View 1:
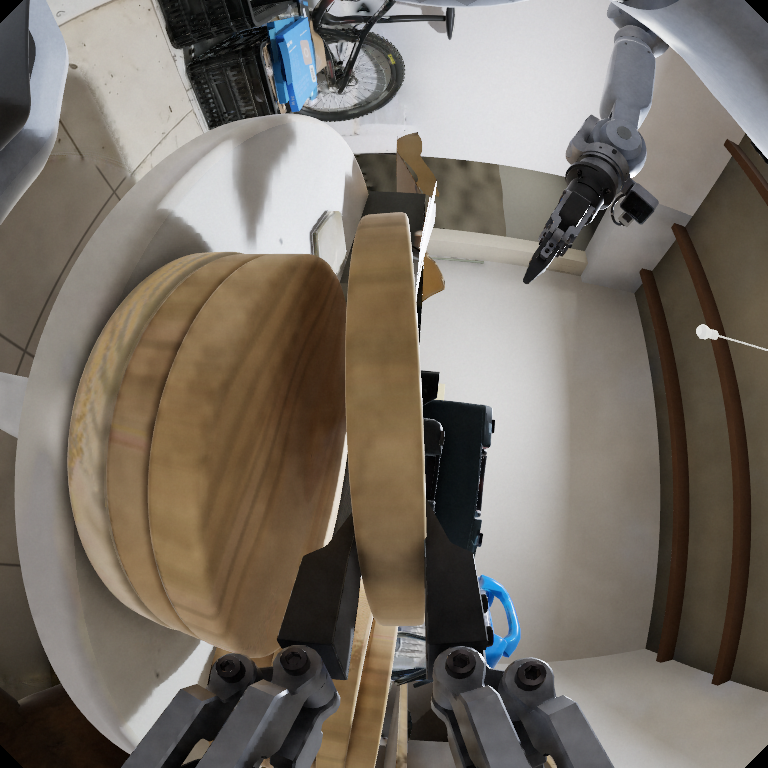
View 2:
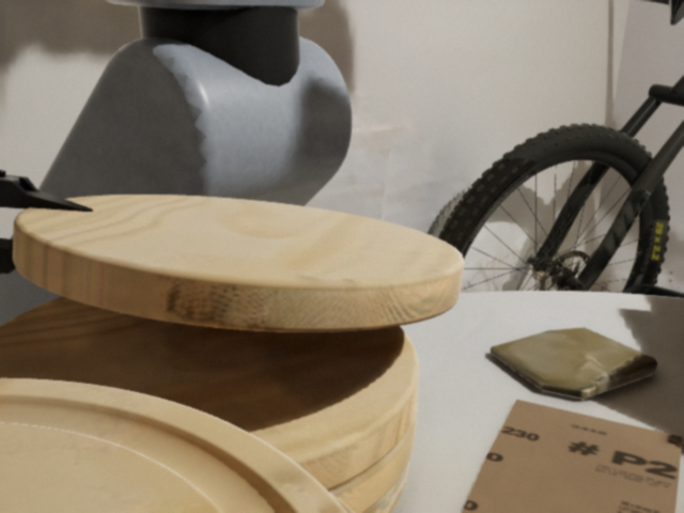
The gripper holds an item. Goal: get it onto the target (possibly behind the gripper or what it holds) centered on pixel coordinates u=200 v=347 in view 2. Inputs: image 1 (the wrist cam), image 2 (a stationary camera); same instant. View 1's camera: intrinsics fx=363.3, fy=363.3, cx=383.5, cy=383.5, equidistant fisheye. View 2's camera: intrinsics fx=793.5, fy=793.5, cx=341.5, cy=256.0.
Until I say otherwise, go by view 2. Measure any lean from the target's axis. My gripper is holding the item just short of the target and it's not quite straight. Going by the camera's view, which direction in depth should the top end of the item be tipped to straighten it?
Toward the camera
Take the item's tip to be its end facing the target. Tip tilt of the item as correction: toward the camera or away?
As correction, the tip should be tilted 7° away from the camera.
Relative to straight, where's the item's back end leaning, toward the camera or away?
It's leaning away from the camera.
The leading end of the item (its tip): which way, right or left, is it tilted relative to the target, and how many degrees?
Left, 5°
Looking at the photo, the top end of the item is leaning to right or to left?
right
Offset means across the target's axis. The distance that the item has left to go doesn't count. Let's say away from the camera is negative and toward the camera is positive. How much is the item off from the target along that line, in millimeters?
-17 mm
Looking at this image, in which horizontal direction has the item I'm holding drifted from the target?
To the right.
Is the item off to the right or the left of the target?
It's off to the right.
